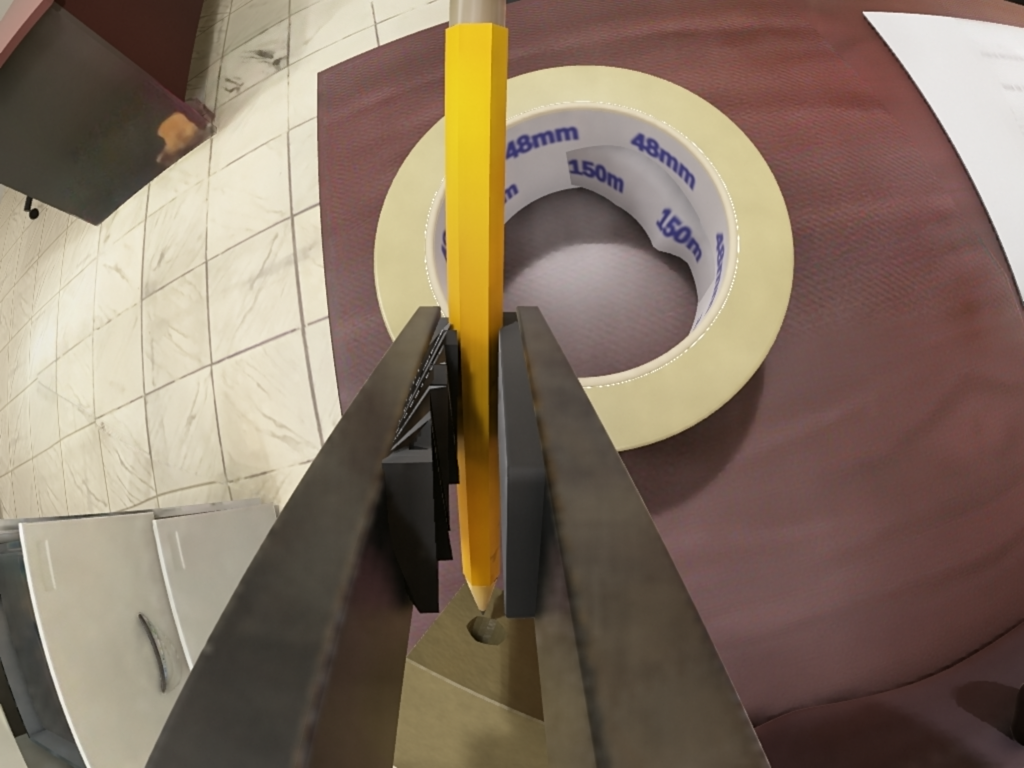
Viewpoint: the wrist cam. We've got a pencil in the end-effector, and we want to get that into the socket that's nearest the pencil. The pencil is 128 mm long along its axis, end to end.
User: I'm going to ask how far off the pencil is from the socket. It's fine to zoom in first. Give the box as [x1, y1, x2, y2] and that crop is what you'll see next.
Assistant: [400, 520, 550, 670]
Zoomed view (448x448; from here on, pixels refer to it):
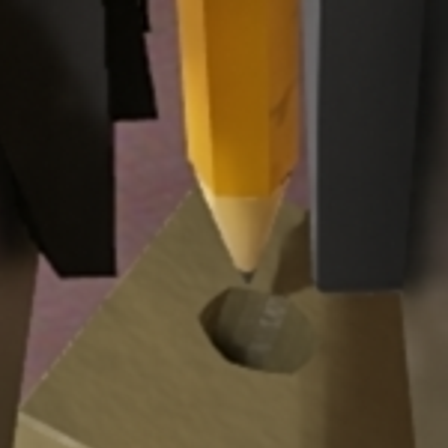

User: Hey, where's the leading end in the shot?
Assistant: (247, 281)

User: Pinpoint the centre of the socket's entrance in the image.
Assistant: (260, 330)

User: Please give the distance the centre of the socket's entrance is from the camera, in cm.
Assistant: 12.8 cm

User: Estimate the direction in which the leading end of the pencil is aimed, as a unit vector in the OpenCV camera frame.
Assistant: [-0.02, 0.86, 0.51]

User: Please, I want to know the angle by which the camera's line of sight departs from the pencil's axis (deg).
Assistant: 33°

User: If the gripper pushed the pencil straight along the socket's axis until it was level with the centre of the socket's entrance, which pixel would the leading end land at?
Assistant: (231, 325)

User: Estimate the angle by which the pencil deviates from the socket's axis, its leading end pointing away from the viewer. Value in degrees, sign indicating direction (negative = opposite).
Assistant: 18

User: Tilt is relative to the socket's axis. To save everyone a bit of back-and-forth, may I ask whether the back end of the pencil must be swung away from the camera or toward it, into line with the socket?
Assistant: Away

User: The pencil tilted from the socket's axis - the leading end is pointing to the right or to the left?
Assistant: Right

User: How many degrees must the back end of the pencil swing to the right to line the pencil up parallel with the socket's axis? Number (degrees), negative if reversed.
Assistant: 12

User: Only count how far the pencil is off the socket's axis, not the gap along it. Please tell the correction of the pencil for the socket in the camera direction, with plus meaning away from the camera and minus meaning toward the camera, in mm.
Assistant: +0.7 mm

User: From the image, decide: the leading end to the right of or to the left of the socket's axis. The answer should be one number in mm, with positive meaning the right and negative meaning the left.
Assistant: -2.4

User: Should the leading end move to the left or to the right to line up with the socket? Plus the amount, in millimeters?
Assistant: Right, 2.4 mm

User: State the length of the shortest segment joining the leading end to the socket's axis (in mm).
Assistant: 2.5 mm
